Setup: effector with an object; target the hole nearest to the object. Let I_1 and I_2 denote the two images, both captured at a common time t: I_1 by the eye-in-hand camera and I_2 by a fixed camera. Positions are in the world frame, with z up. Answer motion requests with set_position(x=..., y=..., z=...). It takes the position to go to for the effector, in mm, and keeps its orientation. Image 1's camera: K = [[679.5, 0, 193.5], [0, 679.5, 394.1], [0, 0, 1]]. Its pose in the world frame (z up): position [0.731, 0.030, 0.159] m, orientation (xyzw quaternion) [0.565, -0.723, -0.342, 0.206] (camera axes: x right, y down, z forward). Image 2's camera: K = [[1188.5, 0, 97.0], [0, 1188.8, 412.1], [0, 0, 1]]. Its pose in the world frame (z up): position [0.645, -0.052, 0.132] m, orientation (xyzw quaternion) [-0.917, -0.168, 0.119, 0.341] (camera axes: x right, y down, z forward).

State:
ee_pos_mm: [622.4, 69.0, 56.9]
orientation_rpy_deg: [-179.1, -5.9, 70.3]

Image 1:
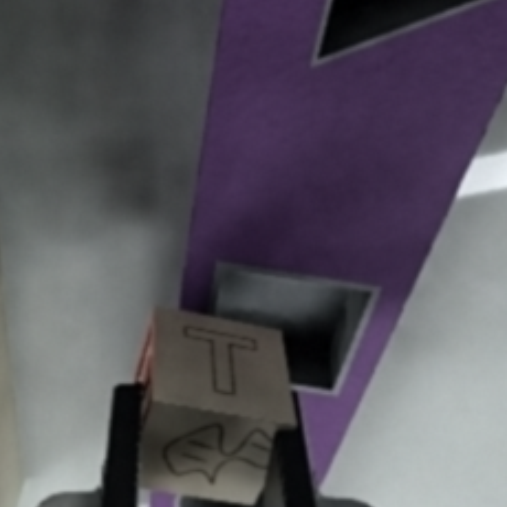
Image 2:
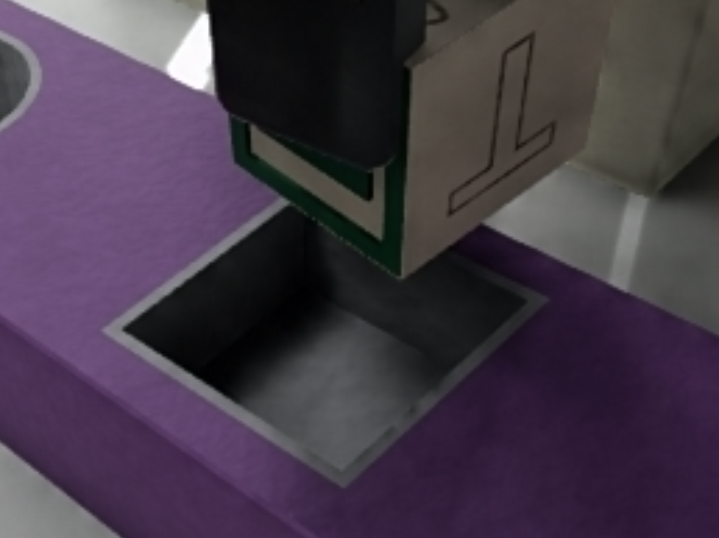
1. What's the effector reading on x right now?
622.4 mm
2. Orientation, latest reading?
[-179.1, -5.9, 70.3]
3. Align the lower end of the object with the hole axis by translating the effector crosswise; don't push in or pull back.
set_position(x=617.9, y=50.4, z=56.9)
